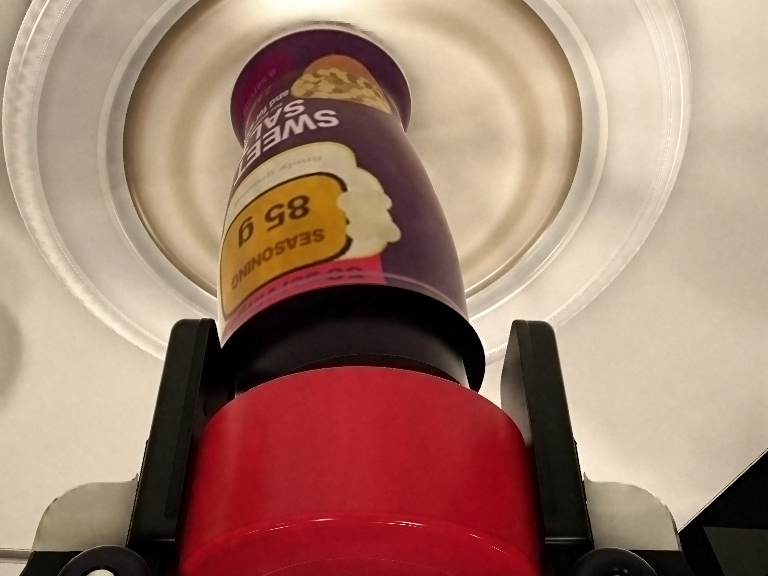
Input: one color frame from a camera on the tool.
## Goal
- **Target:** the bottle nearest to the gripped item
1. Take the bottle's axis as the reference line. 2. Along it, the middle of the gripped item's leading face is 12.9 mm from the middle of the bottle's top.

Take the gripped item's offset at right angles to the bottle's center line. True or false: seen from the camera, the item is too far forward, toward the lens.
True
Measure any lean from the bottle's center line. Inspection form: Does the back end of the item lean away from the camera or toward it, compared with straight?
The back end leans 3° away from the camera.
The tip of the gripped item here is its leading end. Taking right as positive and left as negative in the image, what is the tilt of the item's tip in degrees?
7°
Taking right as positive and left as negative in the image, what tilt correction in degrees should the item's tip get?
-7°
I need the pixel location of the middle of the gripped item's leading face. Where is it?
(363, 463)
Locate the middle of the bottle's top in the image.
(356, 434)
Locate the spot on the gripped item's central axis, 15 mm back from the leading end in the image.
(361, 557)
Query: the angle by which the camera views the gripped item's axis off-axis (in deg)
59 deg
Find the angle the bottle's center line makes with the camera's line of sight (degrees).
55 deg
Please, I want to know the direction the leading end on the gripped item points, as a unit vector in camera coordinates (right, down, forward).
[0.00, -0.73, 0.68]
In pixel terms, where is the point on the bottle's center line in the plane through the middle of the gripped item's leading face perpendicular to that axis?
(363, 499)
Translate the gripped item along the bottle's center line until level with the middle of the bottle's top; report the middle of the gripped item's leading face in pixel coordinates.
(355, 397)
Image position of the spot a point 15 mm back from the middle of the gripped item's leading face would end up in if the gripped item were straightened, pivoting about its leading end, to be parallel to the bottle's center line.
(373, 554)
